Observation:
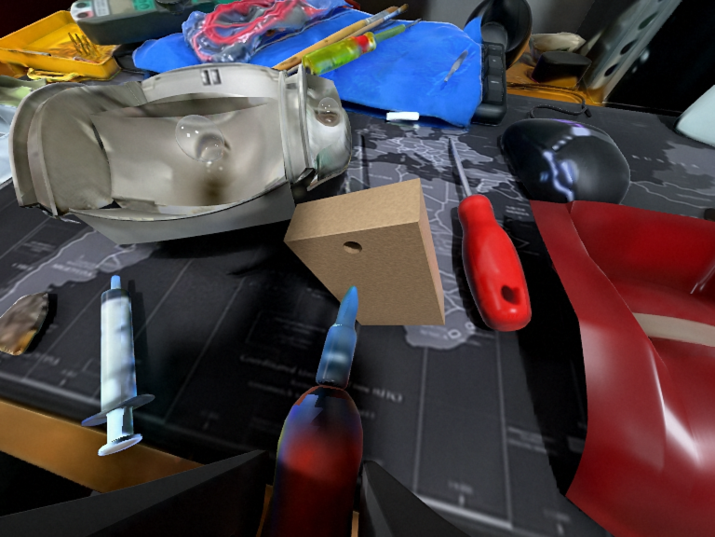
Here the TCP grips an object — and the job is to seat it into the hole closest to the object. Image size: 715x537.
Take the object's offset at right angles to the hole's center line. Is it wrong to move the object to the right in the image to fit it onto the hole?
Yes

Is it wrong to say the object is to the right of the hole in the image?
No

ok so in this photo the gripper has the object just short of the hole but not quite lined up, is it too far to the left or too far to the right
too far to the right

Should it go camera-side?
Yes.

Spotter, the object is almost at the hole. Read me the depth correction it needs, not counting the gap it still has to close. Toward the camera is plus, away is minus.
+3.7 mm
